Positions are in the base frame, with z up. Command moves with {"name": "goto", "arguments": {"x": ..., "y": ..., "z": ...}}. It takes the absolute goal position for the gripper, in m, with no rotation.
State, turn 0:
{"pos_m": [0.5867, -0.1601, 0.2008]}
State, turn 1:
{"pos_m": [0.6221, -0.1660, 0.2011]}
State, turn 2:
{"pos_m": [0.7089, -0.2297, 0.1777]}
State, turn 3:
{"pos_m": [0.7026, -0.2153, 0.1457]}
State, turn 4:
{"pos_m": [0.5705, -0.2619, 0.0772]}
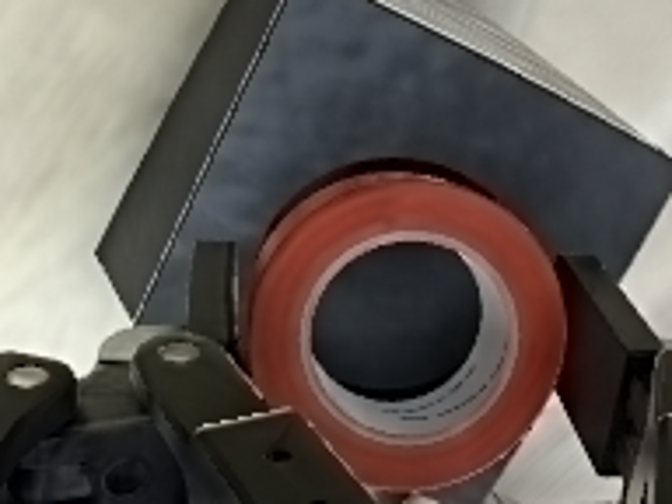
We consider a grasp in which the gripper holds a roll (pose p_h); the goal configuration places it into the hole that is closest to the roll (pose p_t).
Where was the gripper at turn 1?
[0.6221, -0.1660, 0.2011]
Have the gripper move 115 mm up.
{"name": "goto", "arguments": {"x": 0.5705, "y": -0.2619, "z": 0.1922}}
